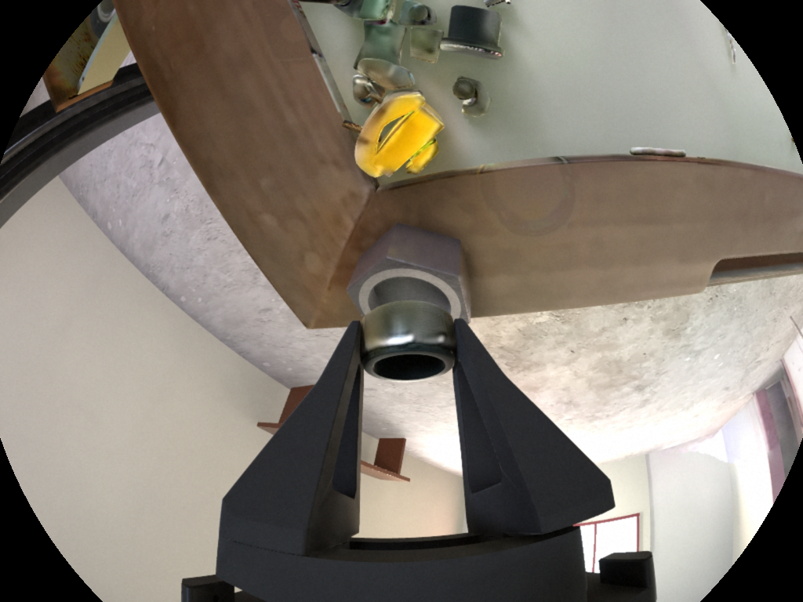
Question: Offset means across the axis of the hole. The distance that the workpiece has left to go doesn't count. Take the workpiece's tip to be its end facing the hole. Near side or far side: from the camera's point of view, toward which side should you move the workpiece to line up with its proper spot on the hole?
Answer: Far side

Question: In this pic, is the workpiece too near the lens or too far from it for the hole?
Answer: Too near

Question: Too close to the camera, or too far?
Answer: Too close.

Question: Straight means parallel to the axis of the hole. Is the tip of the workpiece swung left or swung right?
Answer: It's swung left.

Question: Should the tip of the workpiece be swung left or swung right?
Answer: It should be swung right.

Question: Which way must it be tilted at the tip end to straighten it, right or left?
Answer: right

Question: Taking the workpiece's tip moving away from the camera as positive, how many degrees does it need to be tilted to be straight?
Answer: 7°

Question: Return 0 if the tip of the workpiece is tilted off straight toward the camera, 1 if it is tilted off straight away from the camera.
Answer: 0
